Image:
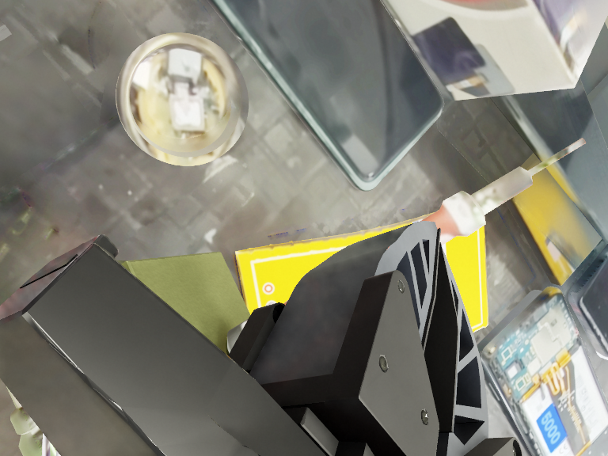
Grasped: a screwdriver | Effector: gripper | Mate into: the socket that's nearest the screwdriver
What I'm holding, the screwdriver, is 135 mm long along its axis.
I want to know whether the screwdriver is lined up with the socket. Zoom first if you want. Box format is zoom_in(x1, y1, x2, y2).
zoom_in(190, 300, 290, 400)
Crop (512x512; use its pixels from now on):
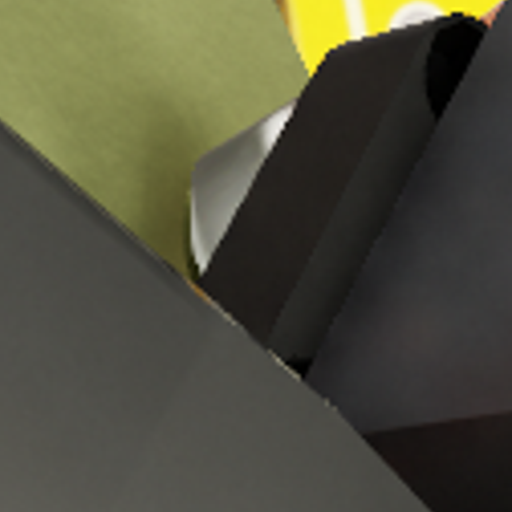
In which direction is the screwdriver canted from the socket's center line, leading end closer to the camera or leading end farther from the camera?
Closer
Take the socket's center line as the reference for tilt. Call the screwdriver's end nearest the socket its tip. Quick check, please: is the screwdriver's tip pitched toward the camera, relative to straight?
Yes
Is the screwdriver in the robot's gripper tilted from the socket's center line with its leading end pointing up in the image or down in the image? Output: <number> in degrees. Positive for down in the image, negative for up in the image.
3
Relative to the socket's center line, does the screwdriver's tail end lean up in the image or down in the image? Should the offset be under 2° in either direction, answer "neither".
Up
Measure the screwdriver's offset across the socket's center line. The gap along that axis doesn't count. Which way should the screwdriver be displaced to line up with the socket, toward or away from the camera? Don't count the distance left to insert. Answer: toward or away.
away
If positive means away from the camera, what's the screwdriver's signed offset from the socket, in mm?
-6.4 mm
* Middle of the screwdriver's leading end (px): (225, 269)
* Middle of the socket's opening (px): (256, 274)
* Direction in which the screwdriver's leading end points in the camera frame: [-0.84, 0.53, 0.14]
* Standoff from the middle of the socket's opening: 2.1 mm
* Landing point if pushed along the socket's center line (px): (202, 281)
